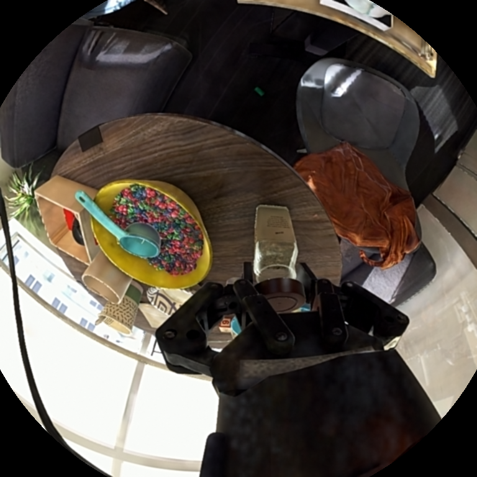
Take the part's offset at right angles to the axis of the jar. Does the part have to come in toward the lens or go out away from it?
out
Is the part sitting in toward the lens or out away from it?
in
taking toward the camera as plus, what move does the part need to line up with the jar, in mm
-10.2 mm
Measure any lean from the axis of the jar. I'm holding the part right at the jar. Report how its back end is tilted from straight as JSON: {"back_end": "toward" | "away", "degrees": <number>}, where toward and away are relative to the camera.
{"back_end": "away", "degrees": 6.5}
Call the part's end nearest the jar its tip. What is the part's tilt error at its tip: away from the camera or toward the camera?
The tip is off by 6.5° toward the camera.
